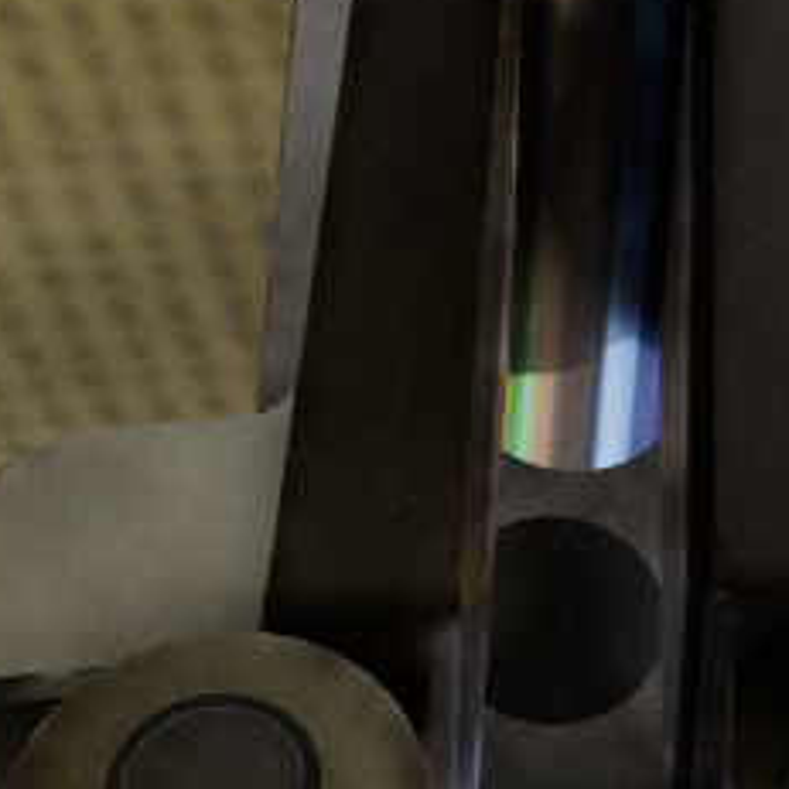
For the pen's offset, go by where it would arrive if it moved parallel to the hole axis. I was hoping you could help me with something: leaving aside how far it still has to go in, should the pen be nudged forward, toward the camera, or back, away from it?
forward

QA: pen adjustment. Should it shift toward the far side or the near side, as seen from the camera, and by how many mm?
Near side, 4 mm

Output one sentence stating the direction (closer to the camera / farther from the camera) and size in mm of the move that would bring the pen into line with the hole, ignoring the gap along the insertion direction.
Move it 4 mm closer to the camera.

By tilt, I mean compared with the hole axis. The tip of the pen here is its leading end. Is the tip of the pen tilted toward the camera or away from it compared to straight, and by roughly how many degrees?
Toward the camera, 15°

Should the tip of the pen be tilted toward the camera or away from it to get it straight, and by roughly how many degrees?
Away from the camera, 15°
